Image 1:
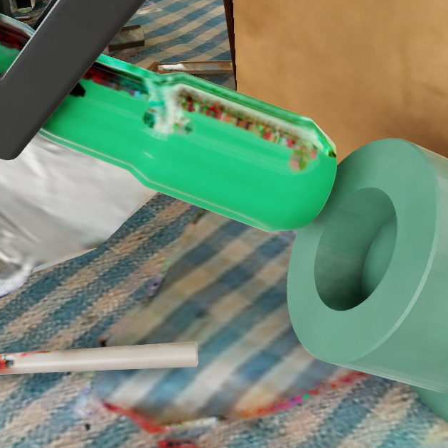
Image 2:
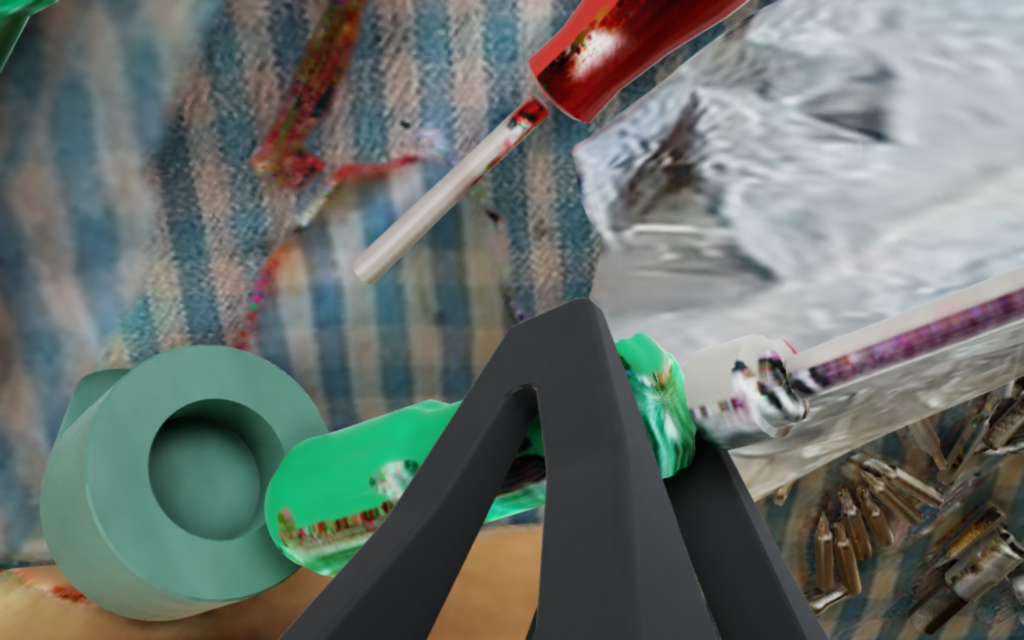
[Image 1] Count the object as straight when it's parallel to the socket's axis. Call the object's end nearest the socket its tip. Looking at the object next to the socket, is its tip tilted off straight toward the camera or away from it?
Its tip is tilted off toward the camera.
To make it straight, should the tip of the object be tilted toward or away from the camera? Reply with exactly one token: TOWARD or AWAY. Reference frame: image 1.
AWAY
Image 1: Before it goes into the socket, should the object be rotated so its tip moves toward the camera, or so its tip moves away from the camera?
It should be rotated so its tip moves away from the camera.
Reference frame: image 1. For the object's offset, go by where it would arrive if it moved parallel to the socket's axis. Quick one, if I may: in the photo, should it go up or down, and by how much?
Down, 9.4 mm
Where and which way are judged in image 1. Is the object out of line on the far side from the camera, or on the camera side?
On the far side from the camera, 13.4 mm.
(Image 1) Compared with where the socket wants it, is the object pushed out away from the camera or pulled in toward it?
Pushed out
